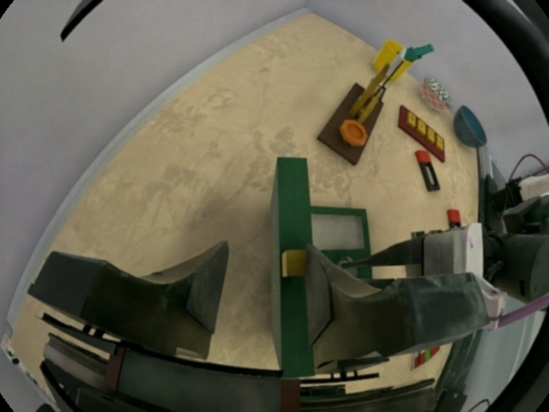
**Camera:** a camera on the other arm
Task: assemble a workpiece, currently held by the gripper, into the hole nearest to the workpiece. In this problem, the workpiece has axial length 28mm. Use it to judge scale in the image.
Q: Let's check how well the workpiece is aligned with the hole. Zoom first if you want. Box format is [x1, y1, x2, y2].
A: [300, 210, 400, 310]
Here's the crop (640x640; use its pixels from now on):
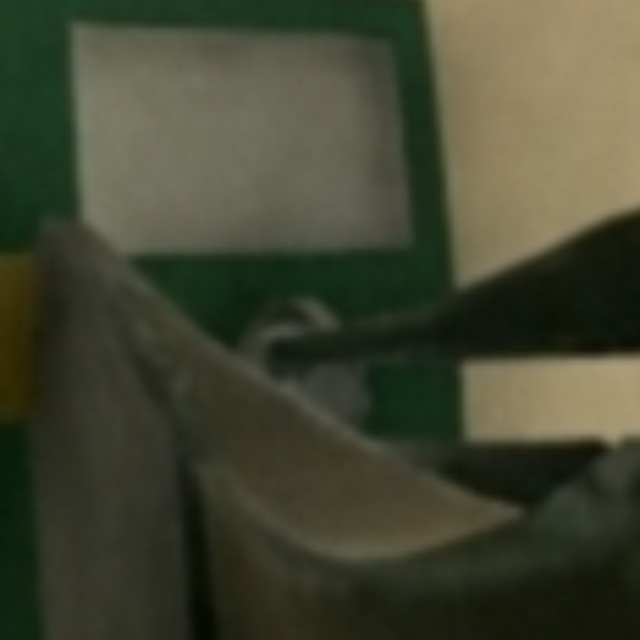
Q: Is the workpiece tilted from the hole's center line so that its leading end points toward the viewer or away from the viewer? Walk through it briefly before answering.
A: If it were straight, the workpiece would be seen about 31° from end-on
It's seen about 14° from end-on
Its rear end leans 31 - 14 = 17° toward the viewer, so its leading end points away from the viewer
Answer: away
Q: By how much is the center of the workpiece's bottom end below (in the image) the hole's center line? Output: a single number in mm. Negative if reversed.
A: +3.8
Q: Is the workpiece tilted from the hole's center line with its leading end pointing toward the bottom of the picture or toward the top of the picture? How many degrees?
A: 4° up
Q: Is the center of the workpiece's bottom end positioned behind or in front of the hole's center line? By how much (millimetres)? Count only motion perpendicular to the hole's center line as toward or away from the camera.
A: 8.6 mm in front
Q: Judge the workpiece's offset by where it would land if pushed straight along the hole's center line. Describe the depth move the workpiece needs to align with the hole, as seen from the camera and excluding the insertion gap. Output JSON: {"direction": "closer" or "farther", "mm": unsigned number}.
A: {"direction": "farther", "mm": 8.6}
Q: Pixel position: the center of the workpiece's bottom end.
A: (294, 387)
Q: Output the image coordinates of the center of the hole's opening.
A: (299, 368)
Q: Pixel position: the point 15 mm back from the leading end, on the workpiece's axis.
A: (312, 391)
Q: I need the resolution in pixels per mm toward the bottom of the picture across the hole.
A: 4.6
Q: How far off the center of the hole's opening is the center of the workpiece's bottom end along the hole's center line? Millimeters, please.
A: 11.6 mm
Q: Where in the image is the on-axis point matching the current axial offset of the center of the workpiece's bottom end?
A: (328, 364)
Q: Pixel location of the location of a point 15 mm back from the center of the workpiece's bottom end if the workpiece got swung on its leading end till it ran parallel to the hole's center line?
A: (332, 382)
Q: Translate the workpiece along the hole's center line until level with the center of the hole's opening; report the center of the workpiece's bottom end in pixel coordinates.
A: (266, 390)
